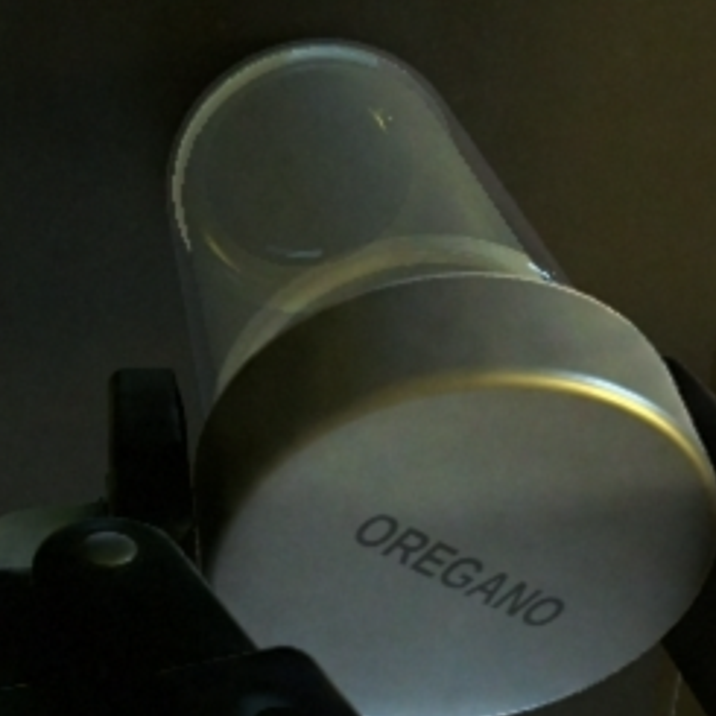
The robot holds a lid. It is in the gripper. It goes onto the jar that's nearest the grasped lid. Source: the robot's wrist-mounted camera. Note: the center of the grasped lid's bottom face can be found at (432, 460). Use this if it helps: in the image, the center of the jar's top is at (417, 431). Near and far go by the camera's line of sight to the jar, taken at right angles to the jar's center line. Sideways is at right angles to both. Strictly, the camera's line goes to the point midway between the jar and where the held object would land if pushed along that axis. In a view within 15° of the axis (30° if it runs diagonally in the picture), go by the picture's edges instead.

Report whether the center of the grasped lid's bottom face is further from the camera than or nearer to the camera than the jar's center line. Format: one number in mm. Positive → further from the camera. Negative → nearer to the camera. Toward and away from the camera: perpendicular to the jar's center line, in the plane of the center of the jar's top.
-10
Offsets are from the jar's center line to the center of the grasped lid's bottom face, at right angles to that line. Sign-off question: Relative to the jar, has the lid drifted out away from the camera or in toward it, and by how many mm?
In toward the camera, 10 mm
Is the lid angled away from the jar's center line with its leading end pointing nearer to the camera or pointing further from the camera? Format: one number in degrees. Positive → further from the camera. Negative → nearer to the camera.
-11
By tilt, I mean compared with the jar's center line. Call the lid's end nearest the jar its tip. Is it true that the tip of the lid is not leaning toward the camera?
No
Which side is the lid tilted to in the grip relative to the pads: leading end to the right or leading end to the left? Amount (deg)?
0°
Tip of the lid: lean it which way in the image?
Left
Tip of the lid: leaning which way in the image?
Right
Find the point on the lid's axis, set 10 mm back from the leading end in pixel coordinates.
(453, 539)
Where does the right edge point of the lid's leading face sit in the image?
(673, 385)
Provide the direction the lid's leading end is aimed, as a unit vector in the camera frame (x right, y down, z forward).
[-0.02, -0.63, 0.78]
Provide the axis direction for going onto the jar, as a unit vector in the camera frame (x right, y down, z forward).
[-0.04, -0.44, 0.90]
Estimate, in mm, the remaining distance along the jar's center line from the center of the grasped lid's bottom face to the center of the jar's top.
20 mm
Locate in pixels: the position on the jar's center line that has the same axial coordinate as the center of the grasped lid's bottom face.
(462, 539)
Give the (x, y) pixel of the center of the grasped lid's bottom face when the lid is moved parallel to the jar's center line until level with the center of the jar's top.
(389, 358)
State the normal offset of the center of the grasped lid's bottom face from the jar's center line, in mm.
10
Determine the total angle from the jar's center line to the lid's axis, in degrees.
13
